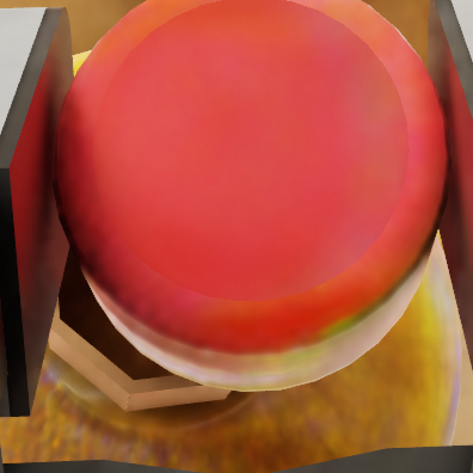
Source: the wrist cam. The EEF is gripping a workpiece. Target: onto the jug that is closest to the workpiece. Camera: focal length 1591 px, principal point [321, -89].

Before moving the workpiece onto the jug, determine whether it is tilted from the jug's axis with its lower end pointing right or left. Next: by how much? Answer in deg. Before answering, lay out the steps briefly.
Lower end at [256, 209]
20 mm back along its center line: [252, 148]
If it were straight, that would be at [276, 157]
The difference has a component of 24.0 px left
At about 11.21 px/mm, that's 24.0 / 11.21 = 2.1 mm
Its top leans asin(2.1 / 20) = 6° that way, so its lower end points right
Answer: 6° right

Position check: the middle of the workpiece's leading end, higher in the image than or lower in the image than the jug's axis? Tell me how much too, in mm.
0.7 mm higher

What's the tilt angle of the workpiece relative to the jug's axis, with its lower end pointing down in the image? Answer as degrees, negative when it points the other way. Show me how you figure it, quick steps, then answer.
Lower end at [256, 209]
20 mm back along its center line: [252, 148]
If it were straight, that would be at [276, 157]
The difference has a component of 8.5 px up in the image
At about 10.98 px/mm, that's 8.5 / 10.98 = 0.8 mm
Its top leans asin(0.8 / 20) = 2° that way, so its lower end points down in the image
Answer: 2
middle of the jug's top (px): [171, 258]
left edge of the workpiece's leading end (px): [77, 209]
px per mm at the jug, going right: 9.0
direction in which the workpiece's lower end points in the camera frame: [-0.02, 0.44, 0.90]

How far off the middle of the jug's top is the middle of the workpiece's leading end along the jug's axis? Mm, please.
Unclear when looking along the axis: roughly 18 to 37 mm. A side view would settle it.
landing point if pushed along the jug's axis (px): [238, 254]
